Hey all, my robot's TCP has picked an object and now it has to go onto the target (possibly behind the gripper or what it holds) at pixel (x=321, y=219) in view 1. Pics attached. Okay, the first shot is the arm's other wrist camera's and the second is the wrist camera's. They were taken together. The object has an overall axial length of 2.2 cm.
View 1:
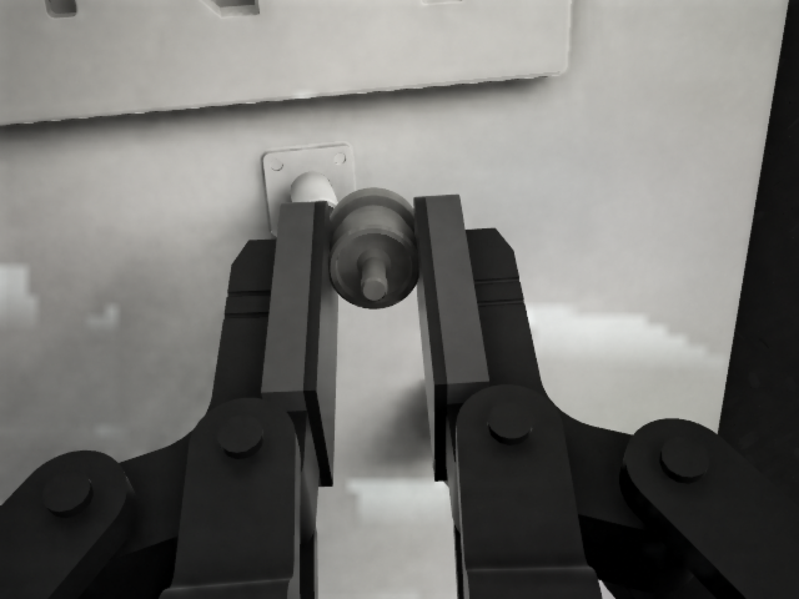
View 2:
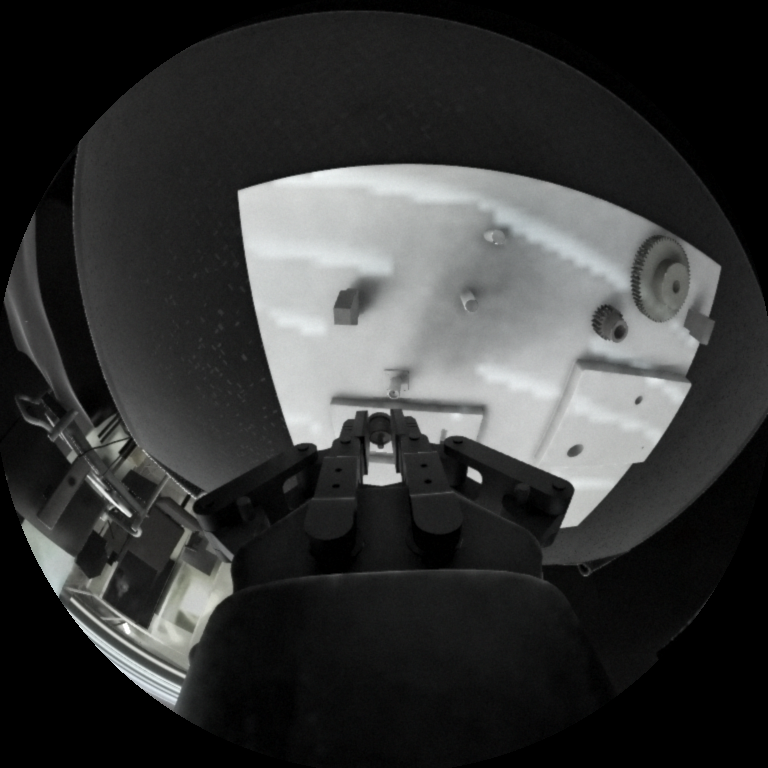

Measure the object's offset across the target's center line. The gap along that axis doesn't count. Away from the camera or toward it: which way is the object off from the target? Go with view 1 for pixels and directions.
toward

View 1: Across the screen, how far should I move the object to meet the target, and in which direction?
8 mm to the left

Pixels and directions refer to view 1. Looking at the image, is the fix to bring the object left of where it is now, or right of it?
The fix is to bring it left.

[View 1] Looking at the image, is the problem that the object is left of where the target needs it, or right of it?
It's right of it.

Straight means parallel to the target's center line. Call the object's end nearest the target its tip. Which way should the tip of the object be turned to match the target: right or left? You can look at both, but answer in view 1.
Left

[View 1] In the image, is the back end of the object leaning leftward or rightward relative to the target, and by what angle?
Leftward, 10°

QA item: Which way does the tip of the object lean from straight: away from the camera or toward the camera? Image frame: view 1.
The tip leans 4° away from the camera.

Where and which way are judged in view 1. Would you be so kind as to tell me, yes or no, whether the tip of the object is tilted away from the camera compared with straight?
Yes
